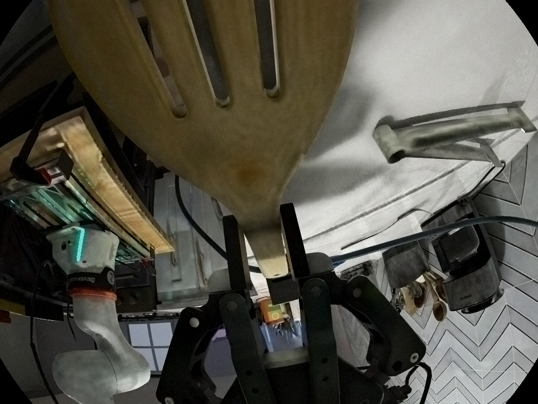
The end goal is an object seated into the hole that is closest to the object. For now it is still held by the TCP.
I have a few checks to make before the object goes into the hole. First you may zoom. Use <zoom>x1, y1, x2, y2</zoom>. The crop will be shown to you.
<zoom>230, 210, 330, 310</zoom>
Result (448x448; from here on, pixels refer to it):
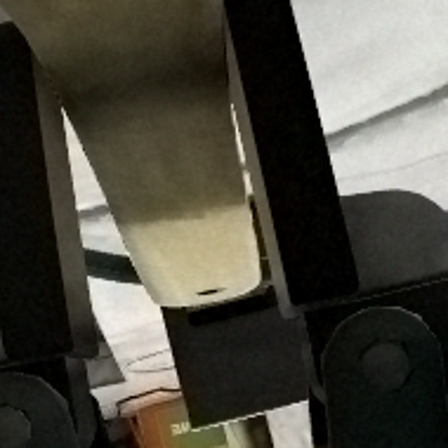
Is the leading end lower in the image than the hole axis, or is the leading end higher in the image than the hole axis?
Lower
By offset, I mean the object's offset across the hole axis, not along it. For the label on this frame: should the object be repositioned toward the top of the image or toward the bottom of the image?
Top
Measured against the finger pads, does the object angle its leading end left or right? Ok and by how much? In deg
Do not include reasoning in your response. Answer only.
1.0° right
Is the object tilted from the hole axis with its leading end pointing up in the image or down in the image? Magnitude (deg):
0.9° down
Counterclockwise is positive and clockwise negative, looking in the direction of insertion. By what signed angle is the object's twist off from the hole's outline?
-3.4°
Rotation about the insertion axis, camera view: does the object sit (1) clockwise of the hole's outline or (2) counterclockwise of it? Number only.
1
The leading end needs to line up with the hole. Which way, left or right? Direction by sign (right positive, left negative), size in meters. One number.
0.0089
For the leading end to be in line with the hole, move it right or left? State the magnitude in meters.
0.0089 m right
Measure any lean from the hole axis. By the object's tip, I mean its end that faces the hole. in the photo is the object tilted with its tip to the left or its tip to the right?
right
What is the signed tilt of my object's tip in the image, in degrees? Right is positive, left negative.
4.3°
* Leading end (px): (207, 289)
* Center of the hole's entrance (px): (231, 303)
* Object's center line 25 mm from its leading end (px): (202, 272)
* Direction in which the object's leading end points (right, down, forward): [0.09, 0.49, 0.87]
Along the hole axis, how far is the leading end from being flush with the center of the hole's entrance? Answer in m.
Hard to tell from nearly end-on: about 0.0320 to 0.0640 m. A look from the side would help.
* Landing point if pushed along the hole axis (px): (204, 311)
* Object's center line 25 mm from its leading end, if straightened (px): (209, 273)
